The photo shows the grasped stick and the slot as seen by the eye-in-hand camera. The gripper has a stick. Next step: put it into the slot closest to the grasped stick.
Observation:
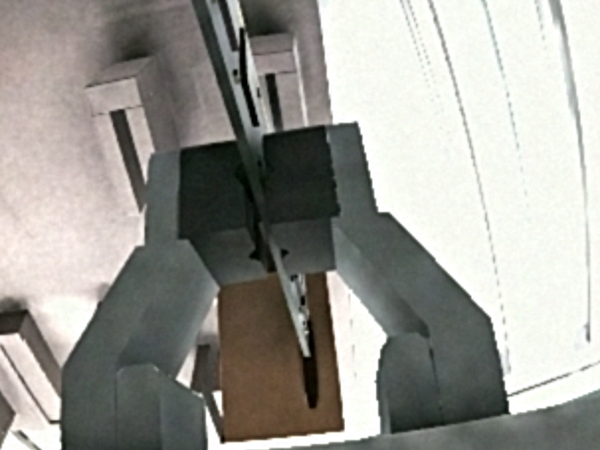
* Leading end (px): [302, 303]
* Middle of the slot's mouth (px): [306, 350]
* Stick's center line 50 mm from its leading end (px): [270, 192]
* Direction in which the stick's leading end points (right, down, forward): [0.18, 0.49, 0.85]
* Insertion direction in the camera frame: [0.16, 0.42, 0.89]
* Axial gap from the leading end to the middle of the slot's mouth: 3 mm
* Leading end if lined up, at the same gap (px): [305, 347]
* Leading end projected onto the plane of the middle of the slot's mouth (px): [302, 307]

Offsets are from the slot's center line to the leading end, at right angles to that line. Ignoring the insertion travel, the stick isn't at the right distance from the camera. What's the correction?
Bring it closer to the camera.

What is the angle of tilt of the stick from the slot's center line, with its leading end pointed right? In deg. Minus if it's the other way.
0

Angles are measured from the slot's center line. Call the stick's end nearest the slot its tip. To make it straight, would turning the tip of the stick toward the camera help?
No

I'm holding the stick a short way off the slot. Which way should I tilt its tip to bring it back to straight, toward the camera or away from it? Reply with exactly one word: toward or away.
away
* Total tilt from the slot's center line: 5°
